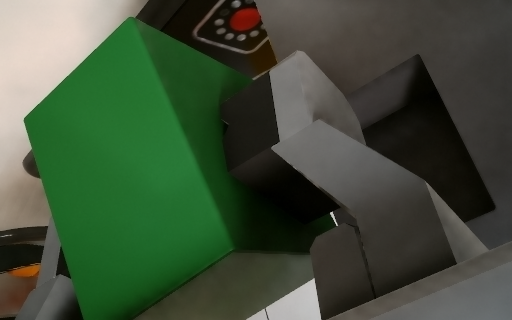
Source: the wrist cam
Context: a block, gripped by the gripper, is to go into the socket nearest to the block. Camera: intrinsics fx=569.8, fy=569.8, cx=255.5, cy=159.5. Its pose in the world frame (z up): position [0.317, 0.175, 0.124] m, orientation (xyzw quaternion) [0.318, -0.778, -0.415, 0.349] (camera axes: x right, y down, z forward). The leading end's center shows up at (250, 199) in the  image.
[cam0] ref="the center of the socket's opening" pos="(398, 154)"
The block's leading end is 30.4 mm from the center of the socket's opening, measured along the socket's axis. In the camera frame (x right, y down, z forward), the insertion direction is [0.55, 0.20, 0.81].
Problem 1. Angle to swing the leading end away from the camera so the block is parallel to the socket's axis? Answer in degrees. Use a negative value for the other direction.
-3.2
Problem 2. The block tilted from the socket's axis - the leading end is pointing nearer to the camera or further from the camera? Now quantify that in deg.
3.2° further
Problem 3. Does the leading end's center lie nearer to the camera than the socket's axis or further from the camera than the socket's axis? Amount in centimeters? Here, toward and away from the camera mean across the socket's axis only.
1.13 cm further
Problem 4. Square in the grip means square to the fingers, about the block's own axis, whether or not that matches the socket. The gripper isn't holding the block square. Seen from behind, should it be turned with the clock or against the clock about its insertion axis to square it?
It should be turned with the clock.
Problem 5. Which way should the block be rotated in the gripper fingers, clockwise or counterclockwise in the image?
Clockwise
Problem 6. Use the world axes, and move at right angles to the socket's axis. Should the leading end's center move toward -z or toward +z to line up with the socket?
-z
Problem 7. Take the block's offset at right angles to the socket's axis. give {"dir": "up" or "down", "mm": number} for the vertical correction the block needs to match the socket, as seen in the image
{"dir": "up", "mm": 20.2}
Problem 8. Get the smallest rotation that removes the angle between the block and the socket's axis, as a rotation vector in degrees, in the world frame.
[0, 4, 1]
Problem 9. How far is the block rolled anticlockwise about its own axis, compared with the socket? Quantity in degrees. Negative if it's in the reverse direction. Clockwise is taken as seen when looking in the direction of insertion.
6.9
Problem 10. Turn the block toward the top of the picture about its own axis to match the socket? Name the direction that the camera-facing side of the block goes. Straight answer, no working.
no
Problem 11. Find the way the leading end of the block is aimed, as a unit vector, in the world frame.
[-1.00, 0.02, -0.06]
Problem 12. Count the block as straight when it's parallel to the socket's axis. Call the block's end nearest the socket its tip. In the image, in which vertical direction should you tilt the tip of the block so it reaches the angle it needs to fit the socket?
Down
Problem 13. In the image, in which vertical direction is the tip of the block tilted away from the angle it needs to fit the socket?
Up
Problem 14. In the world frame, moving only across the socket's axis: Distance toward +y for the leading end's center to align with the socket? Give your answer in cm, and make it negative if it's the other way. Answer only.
-2.24
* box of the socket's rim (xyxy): [320, 53, 496, 260]
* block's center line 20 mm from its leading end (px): (185, 187)
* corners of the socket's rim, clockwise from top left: (320, 111), (418, 53), (496, 208), (378, 260)
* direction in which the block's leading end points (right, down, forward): [0.52, 0.16, 0.84]
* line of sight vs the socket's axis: 23.8°
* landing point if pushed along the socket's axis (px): (323, 219)
